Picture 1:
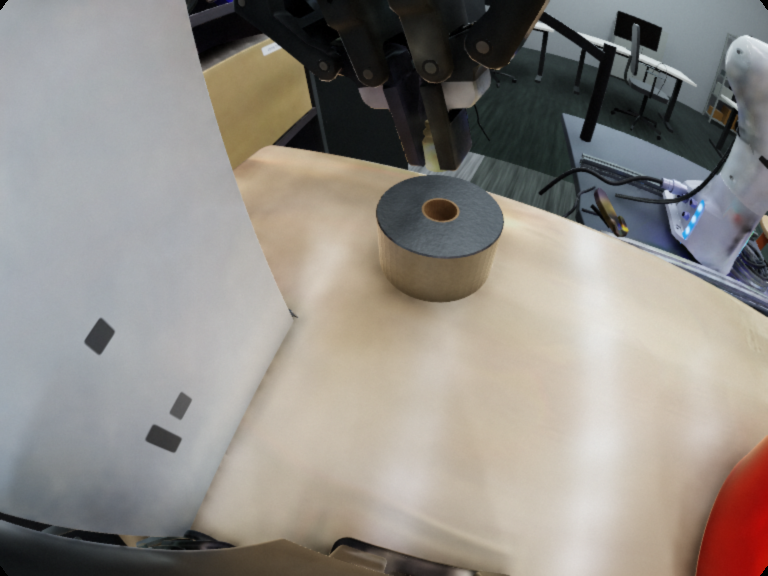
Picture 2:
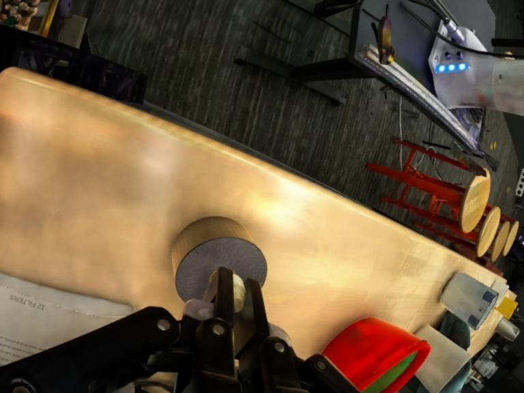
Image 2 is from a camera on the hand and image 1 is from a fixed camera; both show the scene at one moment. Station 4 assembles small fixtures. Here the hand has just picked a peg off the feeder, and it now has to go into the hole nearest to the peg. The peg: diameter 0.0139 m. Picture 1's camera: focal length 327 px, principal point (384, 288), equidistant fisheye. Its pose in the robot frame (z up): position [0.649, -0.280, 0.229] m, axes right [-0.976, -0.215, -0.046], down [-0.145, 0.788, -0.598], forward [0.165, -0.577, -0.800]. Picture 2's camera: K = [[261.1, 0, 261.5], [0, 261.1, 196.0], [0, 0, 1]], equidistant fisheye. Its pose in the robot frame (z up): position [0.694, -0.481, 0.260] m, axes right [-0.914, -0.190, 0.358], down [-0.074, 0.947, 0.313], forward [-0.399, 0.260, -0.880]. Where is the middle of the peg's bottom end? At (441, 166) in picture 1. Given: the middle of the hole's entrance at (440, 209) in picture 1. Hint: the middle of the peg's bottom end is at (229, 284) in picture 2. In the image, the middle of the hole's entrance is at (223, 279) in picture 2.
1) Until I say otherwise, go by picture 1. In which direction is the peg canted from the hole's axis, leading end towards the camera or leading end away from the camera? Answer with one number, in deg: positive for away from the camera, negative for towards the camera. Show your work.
If it were straight, the peg would be seen about 58° from end-on
It's seen about 67° from end-on
Its tail end leans 67 - 58 = 9° away from the camera, so its leading end points towards the camera
Final answer: -9

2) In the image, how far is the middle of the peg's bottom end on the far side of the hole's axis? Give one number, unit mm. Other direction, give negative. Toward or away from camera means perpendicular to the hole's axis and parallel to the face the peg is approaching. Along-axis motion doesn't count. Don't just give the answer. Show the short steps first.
Picture 1: leading end at (441, 166), hole at (440, 209)
Picture 2: leading end at (229, 284), hole at (223, 279)
Let g be the gap along the axis, d the offset away from picture 1's camera, and s the offset to the right in picture 1
s ≈ -1.4 mm
In picture 1 it looks 18.8 mm out along the axis: 0.78 g + 0.63 d = 18.8
In picture 2 it looks 3.6 mm out along the axis: 0.63 g - 0.72 d + 0.3 s = 3.6
Solving: g = 16.8 mm, d = 9.1 mm
Final answer: 9.1

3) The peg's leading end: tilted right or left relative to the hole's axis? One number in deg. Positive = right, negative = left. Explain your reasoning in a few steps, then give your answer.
Leading end at (441, 166)
10 mm back along its center line: (438, 144)
If it were straight, that would be at (442, 145)
The difference has a component of 4.3 px left
At about 2.44 px/mm, that's 4.3 / 2.44 = 1.8 mm
Its tail end leans asin(1.8 / 10) = 10° that way, so its leading end points right
Final answer: 10
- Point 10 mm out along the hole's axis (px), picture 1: (442, 191)
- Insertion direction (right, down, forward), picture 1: [0.05, 0.60, 0.80]
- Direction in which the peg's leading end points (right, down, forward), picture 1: [0.19, 0.71, 0.67]
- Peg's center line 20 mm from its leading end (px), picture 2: (234, 304)
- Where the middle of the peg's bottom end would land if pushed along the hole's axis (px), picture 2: (222, 266)
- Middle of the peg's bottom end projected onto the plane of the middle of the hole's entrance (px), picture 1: (438, 197)

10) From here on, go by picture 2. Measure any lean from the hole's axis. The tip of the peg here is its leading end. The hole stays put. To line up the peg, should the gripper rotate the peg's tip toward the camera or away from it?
Rotate the tip 11° toward the camera.

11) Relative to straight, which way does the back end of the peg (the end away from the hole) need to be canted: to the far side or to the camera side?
Far side
